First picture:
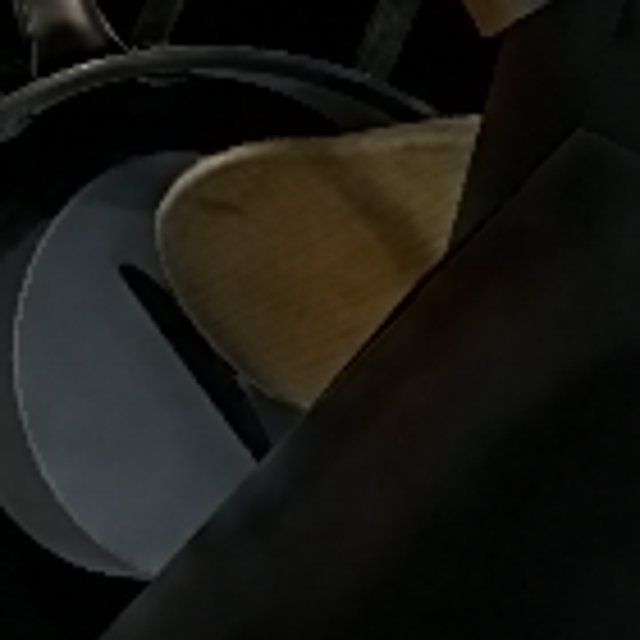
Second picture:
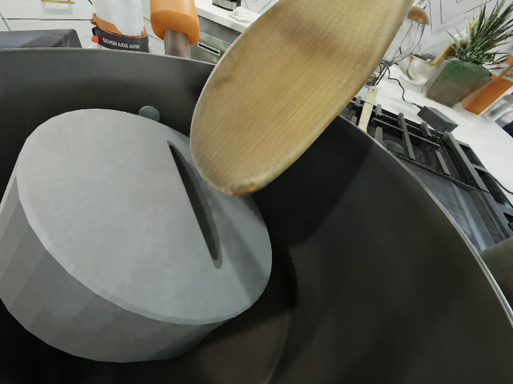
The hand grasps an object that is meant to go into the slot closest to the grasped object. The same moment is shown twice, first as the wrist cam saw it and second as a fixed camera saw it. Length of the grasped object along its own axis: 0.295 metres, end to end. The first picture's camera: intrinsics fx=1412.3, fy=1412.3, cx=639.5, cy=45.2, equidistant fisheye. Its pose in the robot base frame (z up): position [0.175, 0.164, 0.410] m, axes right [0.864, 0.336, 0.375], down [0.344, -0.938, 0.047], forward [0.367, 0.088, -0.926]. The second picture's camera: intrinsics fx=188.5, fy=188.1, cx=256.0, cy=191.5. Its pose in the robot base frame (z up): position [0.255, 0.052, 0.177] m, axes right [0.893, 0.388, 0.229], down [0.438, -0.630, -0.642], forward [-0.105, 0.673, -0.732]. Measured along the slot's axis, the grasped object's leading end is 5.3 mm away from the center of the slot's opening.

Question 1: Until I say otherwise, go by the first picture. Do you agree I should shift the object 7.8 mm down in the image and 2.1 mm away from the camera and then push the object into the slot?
Not yet. Tilt the object's tail end 8° down in the image, pivoting on its leading end. Then make that move, and push it straight in.
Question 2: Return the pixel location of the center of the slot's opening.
(207, 366)
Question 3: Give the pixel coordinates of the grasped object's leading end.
(207, 328)
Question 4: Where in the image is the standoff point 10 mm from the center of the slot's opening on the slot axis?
(234, 363)
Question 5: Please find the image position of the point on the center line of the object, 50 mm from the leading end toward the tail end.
(352, 268)
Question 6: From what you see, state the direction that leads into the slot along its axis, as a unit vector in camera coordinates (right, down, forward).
[-0.79, 0.23, 0.57]
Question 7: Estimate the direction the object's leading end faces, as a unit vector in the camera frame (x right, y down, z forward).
[-0.75, 0.36, 0.55]
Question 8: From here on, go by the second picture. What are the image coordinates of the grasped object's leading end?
(201, 173)
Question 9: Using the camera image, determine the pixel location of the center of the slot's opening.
(195, 193)
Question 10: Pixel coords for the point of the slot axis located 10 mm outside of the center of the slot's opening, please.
(210, 178)
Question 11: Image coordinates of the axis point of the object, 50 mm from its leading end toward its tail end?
(282, 76)
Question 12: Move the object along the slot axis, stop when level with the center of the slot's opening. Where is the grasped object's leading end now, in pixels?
(194, 181)
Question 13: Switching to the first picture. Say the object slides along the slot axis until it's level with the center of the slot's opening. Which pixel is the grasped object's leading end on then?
(194, 330)
